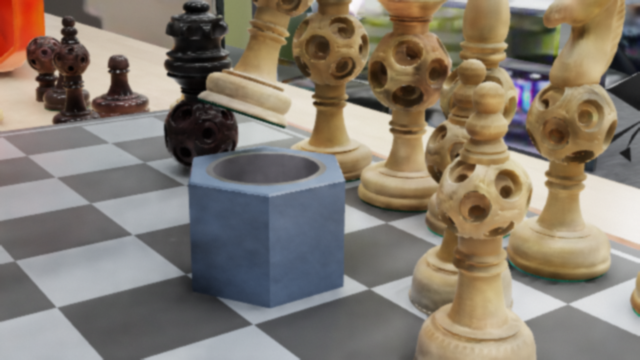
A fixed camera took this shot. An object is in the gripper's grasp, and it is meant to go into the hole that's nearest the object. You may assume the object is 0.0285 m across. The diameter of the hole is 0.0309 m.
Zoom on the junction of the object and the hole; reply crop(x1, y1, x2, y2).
crop(110, 0, 360, 250)
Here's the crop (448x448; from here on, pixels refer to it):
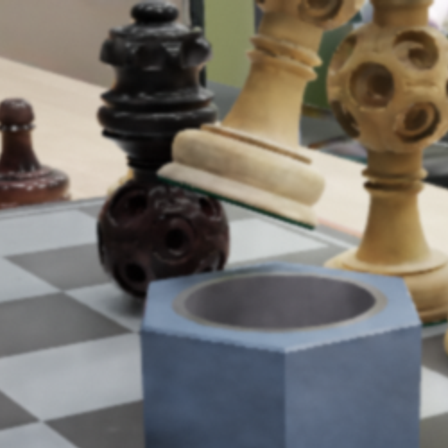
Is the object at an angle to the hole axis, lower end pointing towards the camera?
Yes
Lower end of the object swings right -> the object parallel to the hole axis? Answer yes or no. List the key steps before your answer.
Lower end at (235, 205)
30 mm back along its center line: (290, 37)
If it were straight, that would be at (231, 27)
The difference has a component of 58.2 px right
At about 6.0 px/mm, that's 58.2 / 6.0 = 9.7 mm
Its top leans asin(9.7 / 30) = 19° that way, so its lower end points left
Answer: Yes
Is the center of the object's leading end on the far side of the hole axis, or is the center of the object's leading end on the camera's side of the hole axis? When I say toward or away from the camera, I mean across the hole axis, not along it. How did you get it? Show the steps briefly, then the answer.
Lower end at (235, 205), hole at (279, 300)
Gap along the axis ≈ 12.2 mm
Pushed straight in, it lands at (237, 274)
Its miss has a component of 26.3 px away from the camera
Scale that way ≈ 1.64 px/mm
Offset = 26.3 / 1.64 = 16.0 mm
Answer: Far side
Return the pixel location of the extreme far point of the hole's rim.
(277, 274)
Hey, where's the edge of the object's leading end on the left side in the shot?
(154, 178)
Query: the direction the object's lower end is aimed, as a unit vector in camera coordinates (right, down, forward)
[-0.31, 0.95, 0.04]
